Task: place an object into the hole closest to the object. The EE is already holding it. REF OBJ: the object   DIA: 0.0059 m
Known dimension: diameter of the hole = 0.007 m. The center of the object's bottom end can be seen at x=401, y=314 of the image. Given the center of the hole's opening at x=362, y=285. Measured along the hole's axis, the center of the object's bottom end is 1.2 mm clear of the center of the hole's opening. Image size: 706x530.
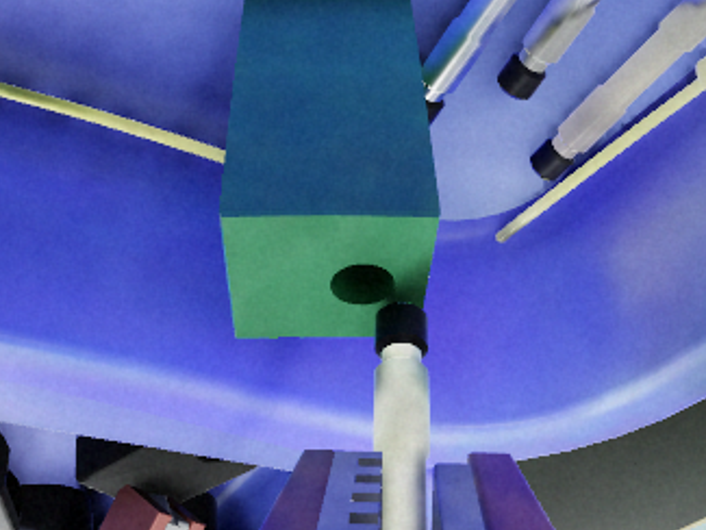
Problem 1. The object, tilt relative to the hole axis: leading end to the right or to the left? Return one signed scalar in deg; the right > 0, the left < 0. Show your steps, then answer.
Leading end at x=401, y=314
20 mm back along its center line: x=401, y=472
If it were straight, that would be at x=412, y=473
The difference has a component of 11.0 px to the left
At about 10.04 px/mm, that's 11.0 / 10.04 = 1.1 mm
Its back end leans asin(1.1 / 20) = 3° that way, so its leading end points to the right
Answer: 3
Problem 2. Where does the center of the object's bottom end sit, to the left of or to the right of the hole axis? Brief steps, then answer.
Leading end at x=401, y=314, hole at x=362, y=285
Gap along the axis ≈ 1.2 mm
Pushed straight in, it lands at x=400, y=306
Its miss has a component of 36.7 px to the right
Scale that way ≈ 9.08 px/mm
Offset = 36.7 / 9.08 = 4.0 mm
Answer: Right
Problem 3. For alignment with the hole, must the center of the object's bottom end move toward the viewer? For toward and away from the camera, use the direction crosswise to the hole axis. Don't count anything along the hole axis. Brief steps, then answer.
Leading end at x=401, y=314, hole at x=362, y=285
Gap along the axis ≈ 1.2 mm
Pushed straight in, it lands at x=400, y=306
Its miss has a component of 23.3 px away from the viewer
Scale that way ≈ 5.64 px/mm
Offset = 23.3 / 5.64 = 4.1 mm
Answer: Yes
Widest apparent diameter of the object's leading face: 52 px
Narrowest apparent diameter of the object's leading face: 32 px
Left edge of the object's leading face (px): x=374, y=314
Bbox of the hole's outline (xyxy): [330, 263, 395, 304]
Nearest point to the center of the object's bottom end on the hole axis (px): x=362, y=293
